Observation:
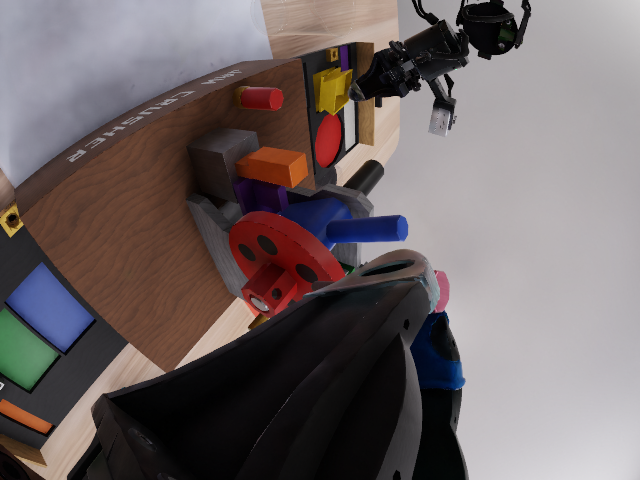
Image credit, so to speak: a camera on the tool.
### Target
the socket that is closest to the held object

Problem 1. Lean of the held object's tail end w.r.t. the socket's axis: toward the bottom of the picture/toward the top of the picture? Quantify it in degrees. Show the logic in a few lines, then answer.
Leading end at (313, 286)
50 mm back along its center line: (418, 291)
If it were straight, that would be at (417, 275)
The difference has a component of 15.9 px toward the bottom of the picture
At about 3.35 px/mm, that's 15.9 / 3.35 = 4.7 mm
Its tail end leans asin(4.7 / 50) = 5° that way, so its leading end points toward the top of the picture
Answer: 5 degrees down
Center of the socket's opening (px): (276, 293)
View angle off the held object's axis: 38 degrees
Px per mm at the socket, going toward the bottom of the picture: 2.0
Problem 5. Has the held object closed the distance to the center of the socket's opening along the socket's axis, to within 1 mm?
No
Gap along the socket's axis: 29.3 mm
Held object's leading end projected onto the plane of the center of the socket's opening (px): (277, 289)
